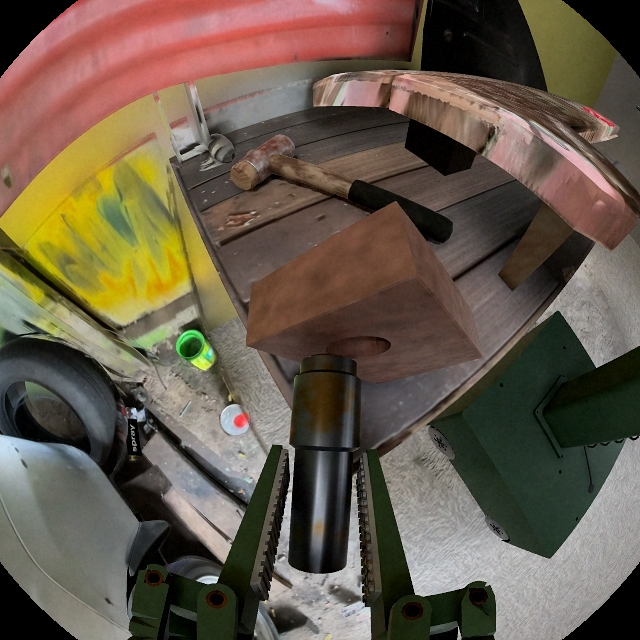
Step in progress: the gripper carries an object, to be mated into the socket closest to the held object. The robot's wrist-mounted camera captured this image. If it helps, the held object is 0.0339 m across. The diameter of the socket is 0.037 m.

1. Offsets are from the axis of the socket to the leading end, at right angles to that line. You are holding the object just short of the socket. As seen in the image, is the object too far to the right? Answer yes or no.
No

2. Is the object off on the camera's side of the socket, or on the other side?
the camera's side

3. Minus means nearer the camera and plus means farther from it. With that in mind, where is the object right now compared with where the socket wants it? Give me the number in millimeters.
-11 mm

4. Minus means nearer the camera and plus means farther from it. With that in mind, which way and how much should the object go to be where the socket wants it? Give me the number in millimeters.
+11 mm

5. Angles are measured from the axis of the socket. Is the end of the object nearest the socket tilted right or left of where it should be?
right

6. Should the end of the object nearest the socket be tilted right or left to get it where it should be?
left
